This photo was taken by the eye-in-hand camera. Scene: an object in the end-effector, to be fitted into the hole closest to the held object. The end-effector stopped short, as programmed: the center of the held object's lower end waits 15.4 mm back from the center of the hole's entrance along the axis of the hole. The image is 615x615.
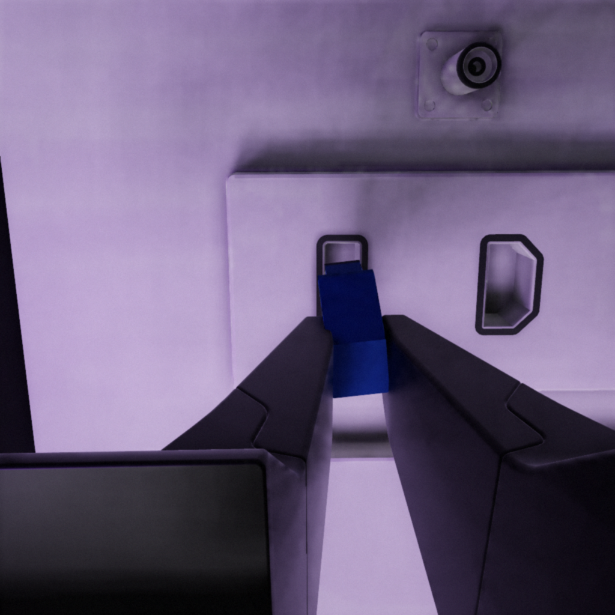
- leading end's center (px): [346, 305]
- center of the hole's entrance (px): [341, 287]
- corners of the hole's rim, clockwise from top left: [324, 243], [359, 242], [358, 330], [324, 330]
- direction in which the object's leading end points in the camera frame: [-0.02, -0.40, 0.92]
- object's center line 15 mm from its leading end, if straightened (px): [352, 326]
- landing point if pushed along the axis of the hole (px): [340, 289]
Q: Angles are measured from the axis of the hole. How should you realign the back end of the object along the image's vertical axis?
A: Tilt it up
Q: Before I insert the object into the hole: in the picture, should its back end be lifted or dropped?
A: Lifted
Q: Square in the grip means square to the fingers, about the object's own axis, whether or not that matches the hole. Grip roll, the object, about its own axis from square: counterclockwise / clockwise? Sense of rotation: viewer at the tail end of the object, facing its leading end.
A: counterclockwise
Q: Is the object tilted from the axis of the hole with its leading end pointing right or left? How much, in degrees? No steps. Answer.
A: left, 0.3°
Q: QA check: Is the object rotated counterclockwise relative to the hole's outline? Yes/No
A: Yes
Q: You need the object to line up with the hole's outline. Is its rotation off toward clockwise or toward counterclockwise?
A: It's off toward counterclockwise.
